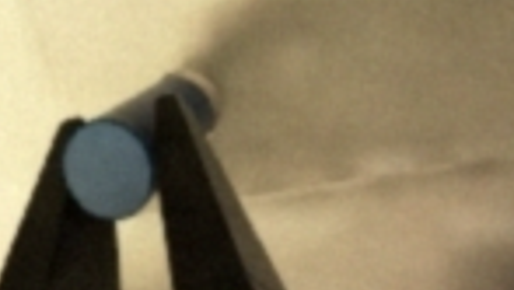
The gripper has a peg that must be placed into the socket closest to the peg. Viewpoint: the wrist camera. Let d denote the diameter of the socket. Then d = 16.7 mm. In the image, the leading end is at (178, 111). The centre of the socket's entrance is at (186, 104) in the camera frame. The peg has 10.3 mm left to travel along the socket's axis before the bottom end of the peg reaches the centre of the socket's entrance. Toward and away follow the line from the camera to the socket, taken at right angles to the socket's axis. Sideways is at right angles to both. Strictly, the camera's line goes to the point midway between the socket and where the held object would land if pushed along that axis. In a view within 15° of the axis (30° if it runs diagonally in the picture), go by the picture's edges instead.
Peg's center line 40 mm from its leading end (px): (124, 155)
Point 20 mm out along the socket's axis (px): (169, 135)
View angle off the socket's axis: 22°
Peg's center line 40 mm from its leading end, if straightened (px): (136, 189)
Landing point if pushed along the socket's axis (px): (186, 97)
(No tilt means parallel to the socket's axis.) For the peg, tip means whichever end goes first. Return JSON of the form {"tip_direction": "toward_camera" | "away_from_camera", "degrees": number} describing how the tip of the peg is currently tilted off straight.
{"tip_direction": "away_from_camera", "degrees": 5}
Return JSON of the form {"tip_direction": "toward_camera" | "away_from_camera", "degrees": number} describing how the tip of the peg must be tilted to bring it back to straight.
{"tip_direction": "toward_camera", "degrees": 5}
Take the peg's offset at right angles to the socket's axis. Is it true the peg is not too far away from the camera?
Yes
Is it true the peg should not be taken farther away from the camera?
No
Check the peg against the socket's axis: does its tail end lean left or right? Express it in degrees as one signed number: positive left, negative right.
6
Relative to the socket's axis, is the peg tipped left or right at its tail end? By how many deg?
Left, 6°
